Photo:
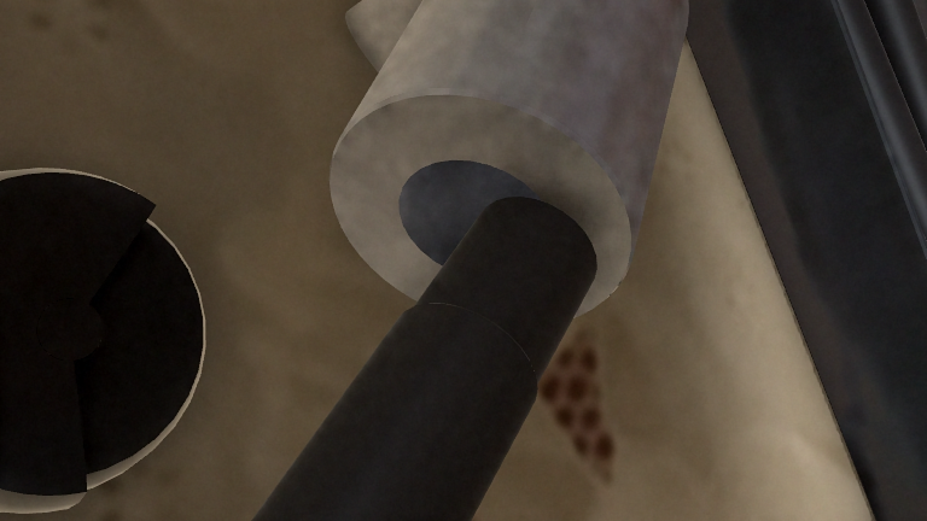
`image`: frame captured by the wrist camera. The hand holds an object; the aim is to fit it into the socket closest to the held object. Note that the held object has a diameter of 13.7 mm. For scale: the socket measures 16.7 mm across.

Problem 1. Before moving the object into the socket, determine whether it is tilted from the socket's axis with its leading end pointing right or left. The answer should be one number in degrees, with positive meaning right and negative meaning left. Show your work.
Leading end at (537, 246)
20 mm back along its center line: (446, 392)
If it were straight, that would be at (482, 410)
The difference has a component of 40.2 px left
At about 11.95 px/mm, that's 40.2 / 11.95 = 3.4 mm
Its tail end leans asin(3.4 / 20) = 10° that way, so its leading end points right
Answer: 10

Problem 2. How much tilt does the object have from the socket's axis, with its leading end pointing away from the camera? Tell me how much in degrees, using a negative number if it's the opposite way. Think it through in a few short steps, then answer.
If it were straight, the object would be seen about 46° from end-on
It's seen about 46° from end-on
Its tail end leans 46 - 46 = 0°
Answer: 0

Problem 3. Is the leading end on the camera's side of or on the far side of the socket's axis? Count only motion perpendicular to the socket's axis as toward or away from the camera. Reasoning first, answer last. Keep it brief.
Leading end at (537, 246), socket at (475, 223)
Gap along the axis ≈ 3.2 mm
Pushed straight in, it lands at (544, 224)
Its miss has a component of 23.1 px towards the camera
Scale that way ≈ 6.9 px/mm
Offset = 23.1 / 6.9 = 3.3 mm
Answer: camera's side
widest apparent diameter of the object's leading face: 130 px
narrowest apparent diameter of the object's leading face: 91 px
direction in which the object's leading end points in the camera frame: [0.43, -0.62, 0.66]
